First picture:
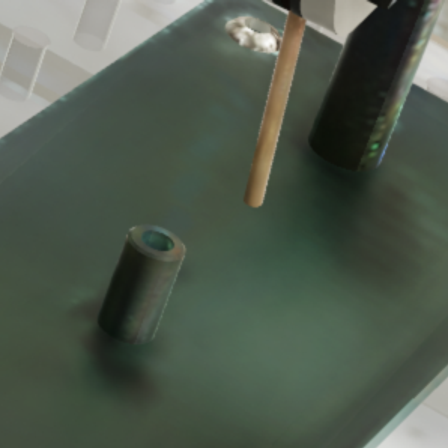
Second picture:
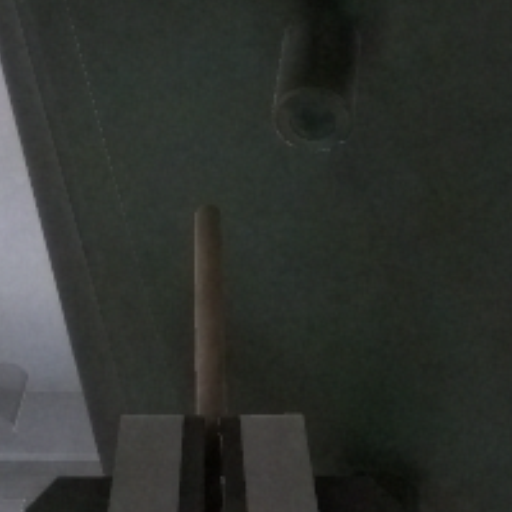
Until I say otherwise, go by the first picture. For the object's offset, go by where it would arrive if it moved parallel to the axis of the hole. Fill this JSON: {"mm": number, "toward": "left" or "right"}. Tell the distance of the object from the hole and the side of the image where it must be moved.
{"mm": 9.8, "toward": "left"}
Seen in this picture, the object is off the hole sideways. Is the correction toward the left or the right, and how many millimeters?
Toward the left, 9.8 mm
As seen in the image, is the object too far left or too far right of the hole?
Too far right
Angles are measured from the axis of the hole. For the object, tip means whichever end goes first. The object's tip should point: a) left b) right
a
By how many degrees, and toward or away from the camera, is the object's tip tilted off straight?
3.1 degrees, toward the camera.
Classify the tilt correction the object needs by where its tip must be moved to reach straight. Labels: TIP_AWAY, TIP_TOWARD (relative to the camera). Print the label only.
TIP_AWAY
